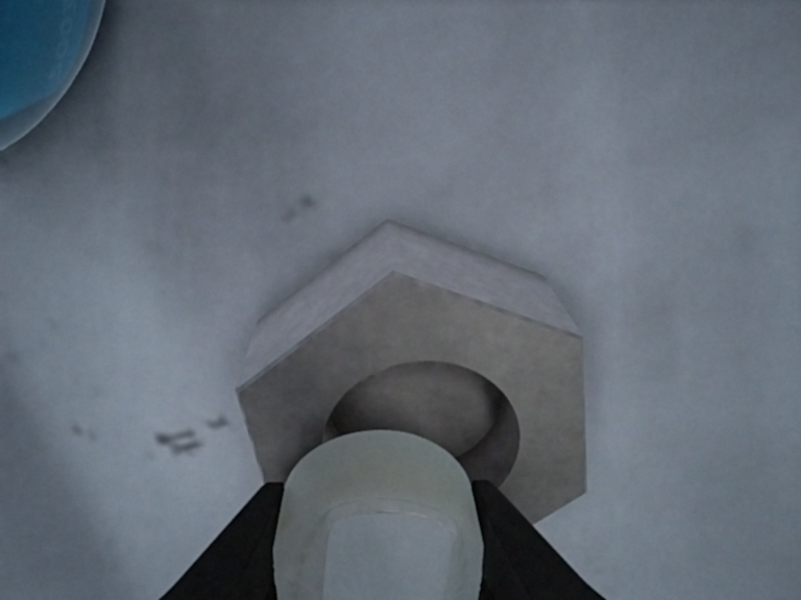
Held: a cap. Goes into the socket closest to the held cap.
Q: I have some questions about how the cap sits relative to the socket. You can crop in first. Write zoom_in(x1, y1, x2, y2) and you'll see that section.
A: zoom_in(180, 170, 610, 600)
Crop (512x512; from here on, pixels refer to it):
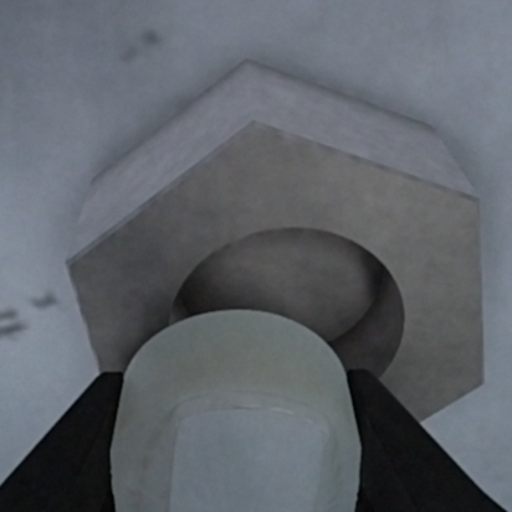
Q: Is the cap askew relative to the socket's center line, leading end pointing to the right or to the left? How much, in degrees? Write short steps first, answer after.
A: Leading end at [235, 399]
10 mm back along its center line: [235, 457]
If it were straight, that would be at [236, 455]
The difference has a component of 1.2 px to the left
At about 7.85 px/mm, that's 1.2 / 7.85 = 0.2 mm
Its rear end leans asin(0.2 / 10) = 1° that way, so its leading end points to the right
Final answer: right, 1 degree
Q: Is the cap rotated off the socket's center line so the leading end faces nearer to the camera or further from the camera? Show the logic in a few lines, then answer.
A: Leading end at [235, 399]
10 mm back along its center line: [235, 457]
If it were straight, that would be at [236, 455]
The difference has a component of 1.8 px further from the camera
At about 5.77 px/mm, that's 1.8 / 5.77 = 0.3 mm
Its rear end leans asin(0.3 / 10) = 2° that way, so its leading end points nearer to the camera
Final answer: nearer
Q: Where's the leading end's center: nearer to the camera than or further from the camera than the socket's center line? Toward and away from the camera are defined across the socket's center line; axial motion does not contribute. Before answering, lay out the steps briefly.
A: Leading end at [235, 399], socket at [287, 329]
Gap along the axis ≈ 5.1 mm
Pushed straight in, it lands at [234, 374]
Its miss has a component of 40.8 px further from the camera
Scale that way ≈ 5.53 px/mm
Offset = 40.8 / 5.53 = 7.4 mm
Final answer: further
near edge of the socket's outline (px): [281, 227]
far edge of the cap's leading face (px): [243, 478]
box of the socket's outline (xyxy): [169, 227, 404, 418]
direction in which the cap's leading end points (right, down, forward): [-0.04, -0.45, 0.89]
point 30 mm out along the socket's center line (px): [311, 507]
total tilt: 2 degrees
